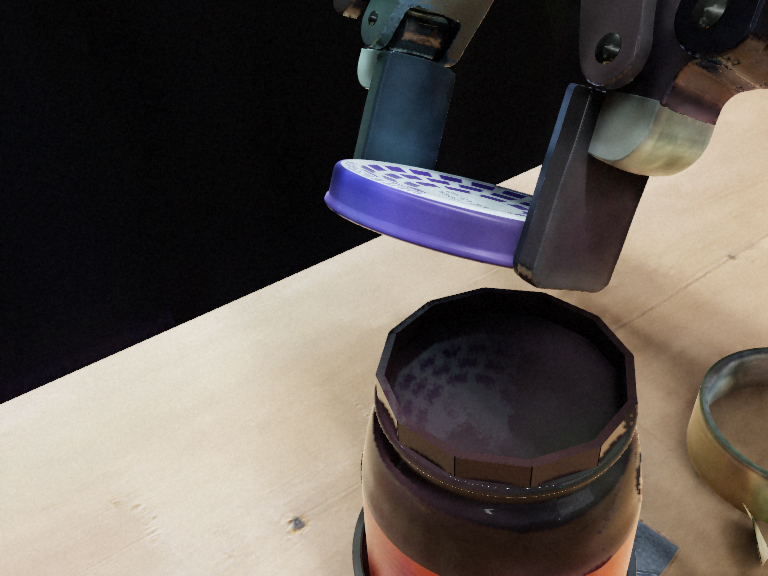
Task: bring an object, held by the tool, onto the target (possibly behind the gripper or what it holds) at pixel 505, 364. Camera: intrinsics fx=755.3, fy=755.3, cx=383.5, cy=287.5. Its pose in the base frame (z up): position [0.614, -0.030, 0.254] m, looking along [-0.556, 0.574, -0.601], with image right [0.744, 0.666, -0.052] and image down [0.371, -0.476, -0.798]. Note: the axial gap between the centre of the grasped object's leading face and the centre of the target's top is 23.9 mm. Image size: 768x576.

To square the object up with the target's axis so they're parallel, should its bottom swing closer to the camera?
No
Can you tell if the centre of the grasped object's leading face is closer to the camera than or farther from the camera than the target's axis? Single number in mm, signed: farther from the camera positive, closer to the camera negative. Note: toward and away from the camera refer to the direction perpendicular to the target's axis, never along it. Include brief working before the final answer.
Bottom at x=462, y=230, target at x=505, y=364
Gap along the axis ≈ 23.9 mm
Pushed straight on, it lands at x=461, y=310
Its miss has a component of 52.7 px farther from the camera
Scale that way ≈ 2.69 px/mm
Offset = 52.7 / 2.69 = 19.6 mm
Final answer: +19.6
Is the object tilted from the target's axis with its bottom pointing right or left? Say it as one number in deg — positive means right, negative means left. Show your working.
Bottom at x=462, y=230
10 mm back along its center line: x=473, y=189
If it were straight, that would be at x=462, y=193
The difference has a component of 9.7 px right
At about 4.39 px/mm, that's 9.7 / 4.39 = 2.2 mm
Its upper end leans asin(2.2 / 10) = 13° that way, so its bottom points left
Final answer: -13
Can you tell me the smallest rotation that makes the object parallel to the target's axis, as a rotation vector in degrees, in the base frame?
[27, 3, 0]
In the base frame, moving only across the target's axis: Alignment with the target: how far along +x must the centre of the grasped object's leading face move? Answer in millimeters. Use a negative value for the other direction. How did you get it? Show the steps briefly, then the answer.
Move right ≈ 11.0 mm, along [0.82, 0.57, 0.00]
Move farther from the camera ≈ -19.5 mm, along [-0.57, 0.82, 0.00]
x: 11.0 × 0.82 + -19.5 × -0.57 = 20.1 mm
Final answer: +20.1
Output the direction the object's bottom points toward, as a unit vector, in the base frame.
[0.04, -0.45, -0.89]
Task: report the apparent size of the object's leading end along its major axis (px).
288
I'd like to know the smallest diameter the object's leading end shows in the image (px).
47
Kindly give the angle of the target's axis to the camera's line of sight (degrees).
47
